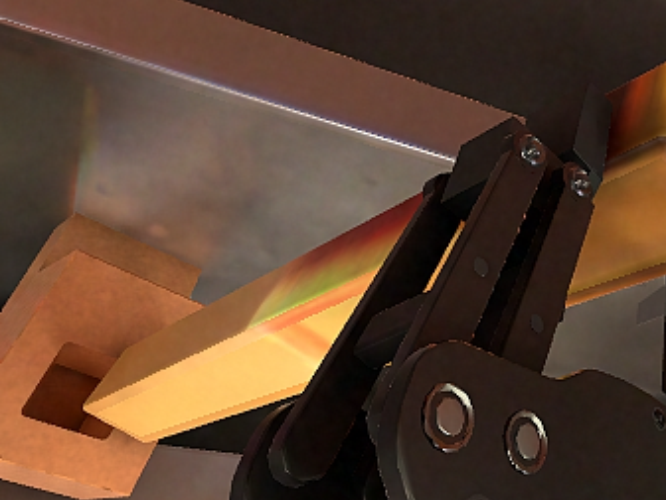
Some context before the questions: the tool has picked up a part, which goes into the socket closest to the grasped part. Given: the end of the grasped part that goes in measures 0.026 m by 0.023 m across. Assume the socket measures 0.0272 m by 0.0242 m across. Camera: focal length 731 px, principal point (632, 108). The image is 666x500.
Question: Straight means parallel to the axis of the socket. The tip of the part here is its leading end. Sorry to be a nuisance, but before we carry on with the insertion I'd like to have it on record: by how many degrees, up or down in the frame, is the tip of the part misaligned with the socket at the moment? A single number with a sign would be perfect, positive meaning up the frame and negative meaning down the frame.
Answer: -4°

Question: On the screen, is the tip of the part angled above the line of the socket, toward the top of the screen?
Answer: No

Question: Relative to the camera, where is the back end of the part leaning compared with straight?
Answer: Away from the camera

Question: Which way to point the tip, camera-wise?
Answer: Away from the camera.

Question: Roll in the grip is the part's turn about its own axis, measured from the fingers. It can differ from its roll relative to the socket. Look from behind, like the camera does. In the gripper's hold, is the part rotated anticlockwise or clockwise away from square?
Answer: It's rotated clockwise by 3 degrees.

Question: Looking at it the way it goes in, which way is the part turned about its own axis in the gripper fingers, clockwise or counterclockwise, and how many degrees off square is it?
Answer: 3° clockwise

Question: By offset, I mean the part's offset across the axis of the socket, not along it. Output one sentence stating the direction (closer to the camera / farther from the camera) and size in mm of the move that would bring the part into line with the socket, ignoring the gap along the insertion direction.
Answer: Move it 12.7 mm closer to the camera.

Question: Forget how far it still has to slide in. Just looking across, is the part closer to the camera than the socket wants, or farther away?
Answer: farther away

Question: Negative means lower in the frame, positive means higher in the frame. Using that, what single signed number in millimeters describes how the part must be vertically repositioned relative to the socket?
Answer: +5.9 mm

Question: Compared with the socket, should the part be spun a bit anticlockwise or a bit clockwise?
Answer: anticlockwise

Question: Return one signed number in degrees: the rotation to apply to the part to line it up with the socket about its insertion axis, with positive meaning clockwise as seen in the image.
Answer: -9

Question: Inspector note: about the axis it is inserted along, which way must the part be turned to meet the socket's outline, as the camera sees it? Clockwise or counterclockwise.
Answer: counterclockwise
